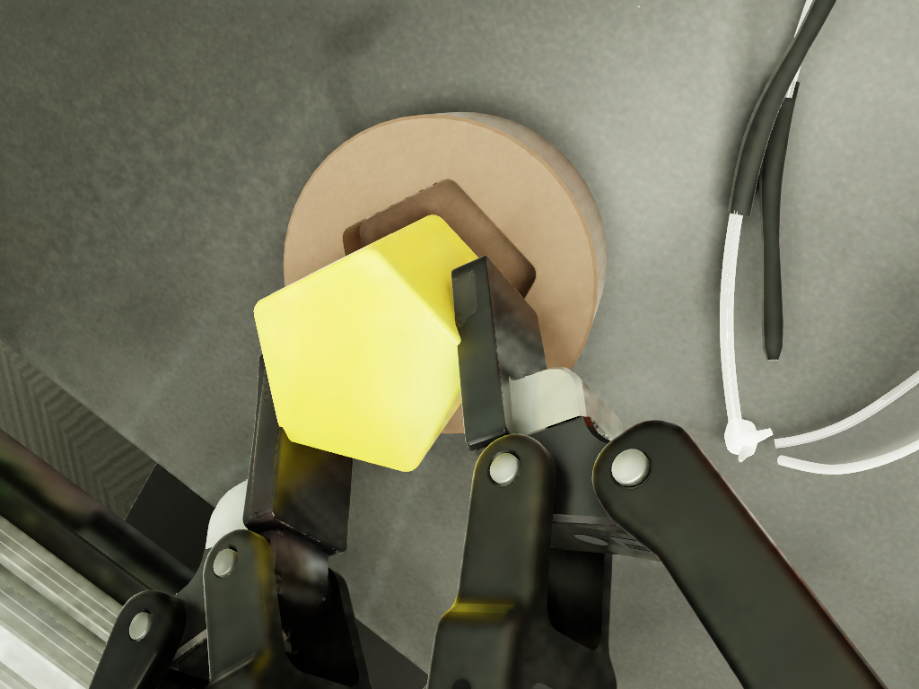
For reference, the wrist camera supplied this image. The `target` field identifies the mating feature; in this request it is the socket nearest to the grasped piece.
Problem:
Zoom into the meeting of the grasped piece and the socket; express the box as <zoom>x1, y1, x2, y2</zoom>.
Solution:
<zoom>230, 40, 680, 490</zoom>
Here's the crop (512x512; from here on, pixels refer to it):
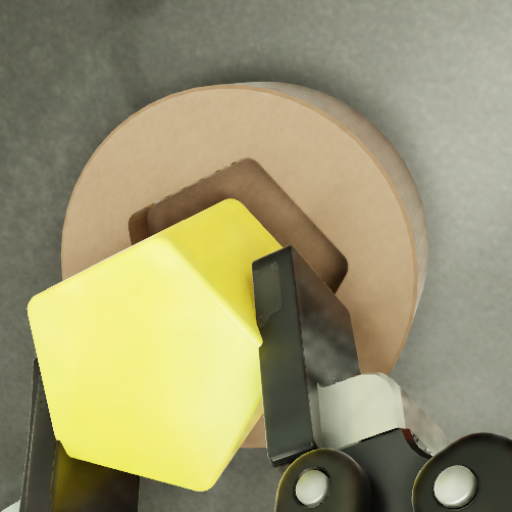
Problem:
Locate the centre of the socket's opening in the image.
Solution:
(230, 276)
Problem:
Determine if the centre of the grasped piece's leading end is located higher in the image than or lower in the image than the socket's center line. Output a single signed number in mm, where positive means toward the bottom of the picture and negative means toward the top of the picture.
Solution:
3.9
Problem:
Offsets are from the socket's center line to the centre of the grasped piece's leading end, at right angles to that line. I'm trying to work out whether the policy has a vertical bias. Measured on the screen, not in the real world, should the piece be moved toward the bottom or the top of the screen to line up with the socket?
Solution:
Top
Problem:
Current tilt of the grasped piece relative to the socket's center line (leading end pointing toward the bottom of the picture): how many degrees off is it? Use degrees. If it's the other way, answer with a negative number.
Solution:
-1
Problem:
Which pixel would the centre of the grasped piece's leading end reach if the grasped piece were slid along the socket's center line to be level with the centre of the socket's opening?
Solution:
(231, 295)
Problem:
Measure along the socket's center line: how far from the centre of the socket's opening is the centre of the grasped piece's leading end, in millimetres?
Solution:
9.1 mm
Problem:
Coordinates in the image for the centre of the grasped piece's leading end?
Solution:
(218, 306)
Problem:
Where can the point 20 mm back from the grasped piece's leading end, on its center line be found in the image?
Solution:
(185, 336)
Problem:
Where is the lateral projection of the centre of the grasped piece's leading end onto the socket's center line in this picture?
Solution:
(218, 287)
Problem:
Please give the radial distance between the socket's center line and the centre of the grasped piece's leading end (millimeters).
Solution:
3.9 mm
